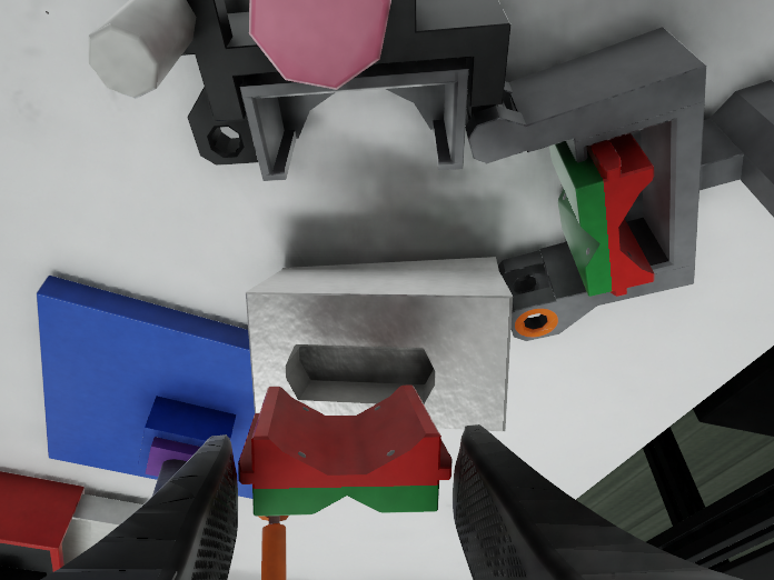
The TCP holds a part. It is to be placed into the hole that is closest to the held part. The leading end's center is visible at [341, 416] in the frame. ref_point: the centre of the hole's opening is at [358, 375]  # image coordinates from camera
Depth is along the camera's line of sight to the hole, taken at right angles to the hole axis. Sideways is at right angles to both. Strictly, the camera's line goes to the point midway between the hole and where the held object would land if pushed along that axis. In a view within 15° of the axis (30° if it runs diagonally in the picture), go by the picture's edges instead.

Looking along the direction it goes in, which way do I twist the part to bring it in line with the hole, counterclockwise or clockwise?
Twist it 2° counterclockwise.
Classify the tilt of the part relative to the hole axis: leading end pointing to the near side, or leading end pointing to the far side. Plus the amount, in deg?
far side, 9 degrees
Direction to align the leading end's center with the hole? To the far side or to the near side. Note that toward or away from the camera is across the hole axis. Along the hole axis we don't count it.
near side
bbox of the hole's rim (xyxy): [285, 344, 435, 405]
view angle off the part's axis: 21 degrees
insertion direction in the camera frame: [0.16, -0.25, 0.95]
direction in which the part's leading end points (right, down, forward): [-0.07, -0.17, 0.98]
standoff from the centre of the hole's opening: 23 mm
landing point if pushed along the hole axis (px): [354, 385]
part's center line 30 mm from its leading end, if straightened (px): [317, 473]
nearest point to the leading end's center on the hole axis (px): [346, 405]
